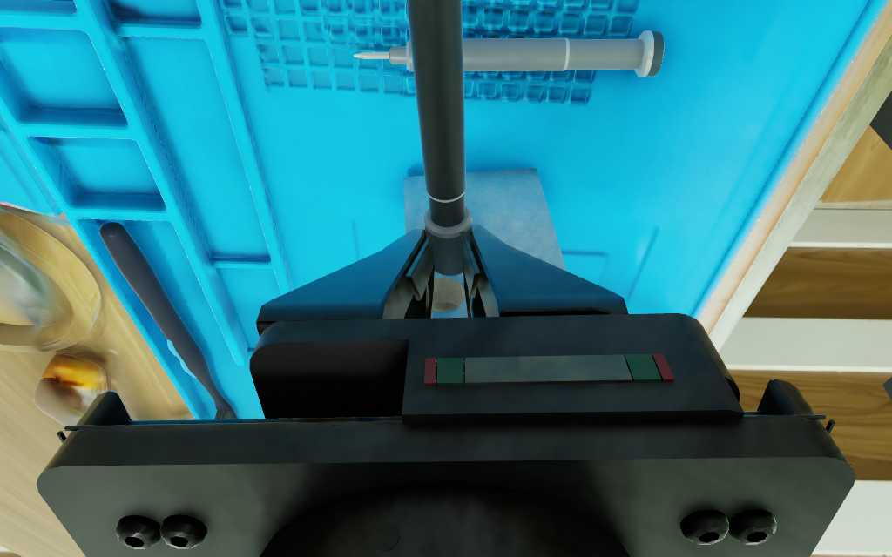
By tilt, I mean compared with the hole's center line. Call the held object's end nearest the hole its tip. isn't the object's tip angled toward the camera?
no
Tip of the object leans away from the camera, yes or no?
Yes
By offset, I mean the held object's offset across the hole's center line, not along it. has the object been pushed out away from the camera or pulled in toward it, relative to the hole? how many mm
pulled in toward the camera, 2.1 mm
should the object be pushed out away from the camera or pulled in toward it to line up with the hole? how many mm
pushed out away from the camera, 2.1 mm
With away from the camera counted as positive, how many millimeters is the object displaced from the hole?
-2.1 mm
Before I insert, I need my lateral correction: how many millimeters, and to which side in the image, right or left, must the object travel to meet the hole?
2.8 mm, left
